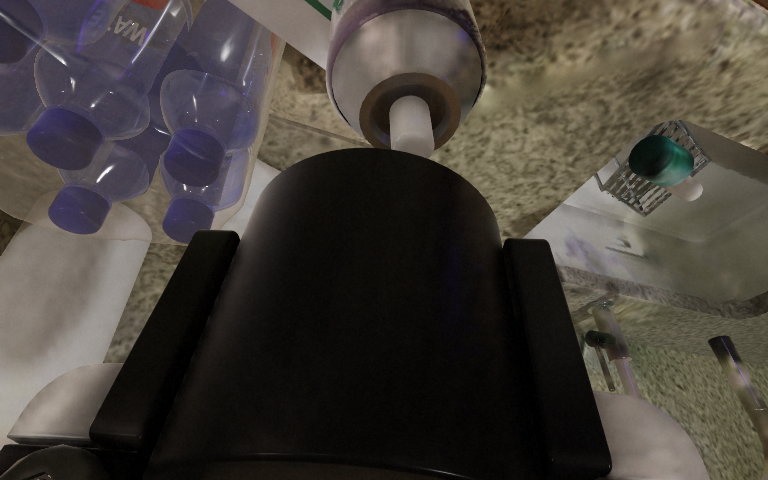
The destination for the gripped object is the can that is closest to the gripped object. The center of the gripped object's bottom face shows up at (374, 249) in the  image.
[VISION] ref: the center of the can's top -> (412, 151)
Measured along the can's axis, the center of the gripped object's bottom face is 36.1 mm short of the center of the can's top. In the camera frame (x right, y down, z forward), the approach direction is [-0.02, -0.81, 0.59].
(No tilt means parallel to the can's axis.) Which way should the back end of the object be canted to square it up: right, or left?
It should be canted right.
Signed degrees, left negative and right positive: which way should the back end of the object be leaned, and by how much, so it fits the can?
+5°
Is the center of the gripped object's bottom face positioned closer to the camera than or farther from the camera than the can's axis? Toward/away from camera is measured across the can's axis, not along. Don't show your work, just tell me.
closer
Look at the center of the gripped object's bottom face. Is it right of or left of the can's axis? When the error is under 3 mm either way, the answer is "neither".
left
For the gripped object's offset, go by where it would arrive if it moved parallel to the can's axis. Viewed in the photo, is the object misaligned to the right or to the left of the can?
Left
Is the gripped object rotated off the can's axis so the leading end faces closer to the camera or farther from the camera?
farther
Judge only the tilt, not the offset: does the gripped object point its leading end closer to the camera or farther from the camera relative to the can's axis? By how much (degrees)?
farther, 7°
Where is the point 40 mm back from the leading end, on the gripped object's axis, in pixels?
(352, 455)
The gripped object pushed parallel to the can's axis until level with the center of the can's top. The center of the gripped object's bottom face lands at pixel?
(373, 137)
